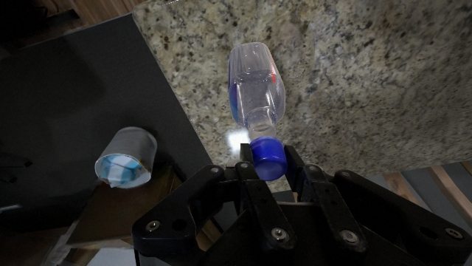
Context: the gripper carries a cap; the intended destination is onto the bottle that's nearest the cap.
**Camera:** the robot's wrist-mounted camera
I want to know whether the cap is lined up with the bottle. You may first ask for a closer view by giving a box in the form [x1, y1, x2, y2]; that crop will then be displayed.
[220, 120, 320, 220]
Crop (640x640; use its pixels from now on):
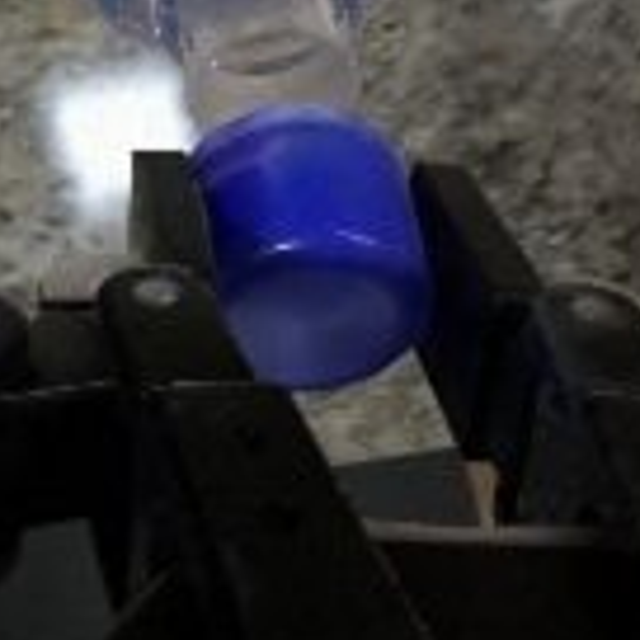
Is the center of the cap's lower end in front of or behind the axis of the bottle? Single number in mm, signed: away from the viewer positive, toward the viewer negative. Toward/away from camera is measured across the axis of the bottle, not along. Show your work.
Leading end at x=288, y=189, bottle at x=274, y=93
Gap along the axis ≈ 17.0 mm
Pushed straight on, it lands at x=274, y=105
Its miss has a component of 12.2 px away from the viewer
Scale that way ≈ 5.19 px/mm
Offset = 12.2 / 5.19 = 2.4 mm
Answer: 2.4
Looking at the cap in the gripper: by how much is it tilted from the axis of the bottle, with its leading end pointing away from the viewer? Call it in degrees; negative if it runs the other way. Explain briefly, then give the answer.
If it were straight, the cap would be seen about 46° from end-on
It's seen about 45° from end-on
Its back end leans 46 - 45 = 1° toward the viewer, so its leading end points away from the viewer
Answer: 1
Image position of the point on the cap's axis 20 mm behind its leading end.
x=307, y=305
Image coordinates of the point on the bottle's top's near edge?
x=262, y=24
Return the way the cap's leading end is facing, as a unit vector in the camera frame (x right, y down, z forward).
[0.00, -0.64, 0.77]
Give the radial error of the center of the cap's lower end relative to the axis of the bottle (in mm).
2.4 mm
